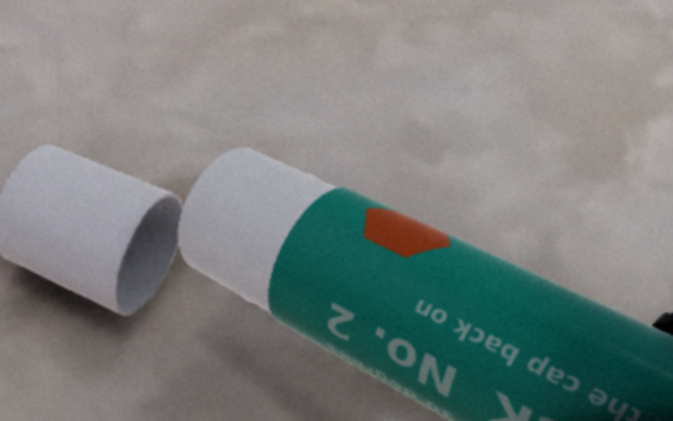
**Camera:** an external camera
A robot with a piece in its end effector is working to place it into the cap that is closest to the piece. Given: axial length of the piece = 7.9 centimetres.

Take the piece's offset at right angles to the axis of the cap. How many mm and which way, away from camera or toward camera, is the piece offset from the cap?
6.7 mm toward the camera.

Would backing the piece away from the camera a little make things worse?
No

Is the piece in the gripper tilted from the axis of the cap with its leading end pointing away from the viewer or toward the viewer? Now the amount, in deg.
away, 14 deg

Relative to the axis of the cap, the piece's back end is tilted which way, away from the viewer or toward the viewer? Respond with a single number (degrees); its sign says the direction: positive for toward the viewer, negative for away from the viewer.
14

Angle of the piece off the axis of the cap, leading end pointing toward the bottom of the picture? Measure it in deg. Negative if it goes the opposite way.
-5

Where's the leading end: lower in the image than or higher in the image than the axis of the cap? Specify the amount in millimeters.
higher, 10.0 mm

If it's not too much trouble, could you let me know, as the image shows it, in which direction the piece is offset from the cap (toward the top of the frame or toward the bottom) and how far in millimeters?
Toward the top of the frame, 10.0 mm

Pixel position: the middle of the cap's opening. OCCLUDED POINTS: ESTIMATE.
(149, 255)

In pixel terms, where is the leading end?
(221, 208)

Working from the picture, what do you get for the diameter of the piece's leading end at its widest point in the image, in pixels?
132 px

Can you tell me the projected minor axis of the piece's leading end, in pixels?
70 px

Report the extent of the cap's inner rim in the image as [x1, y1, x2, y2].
[116, 196, 181, 312]

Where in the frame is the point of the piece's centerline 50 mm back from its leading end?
(571, 388)

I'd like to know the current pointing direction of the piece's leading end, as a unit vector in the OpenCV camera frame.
[-0.70, -0.43, 0.57]

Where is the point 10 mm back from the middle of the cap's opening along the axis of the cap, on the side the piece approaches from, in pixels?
(209, 281)

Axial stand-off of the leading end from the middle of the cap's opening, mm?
9.6 mm

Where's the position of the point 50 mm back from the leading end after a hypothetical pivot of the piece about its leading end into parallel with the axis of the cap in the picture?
(595, 361)

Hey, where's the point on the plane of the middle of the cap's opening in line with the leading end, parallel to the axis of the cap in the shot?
(161, 183)
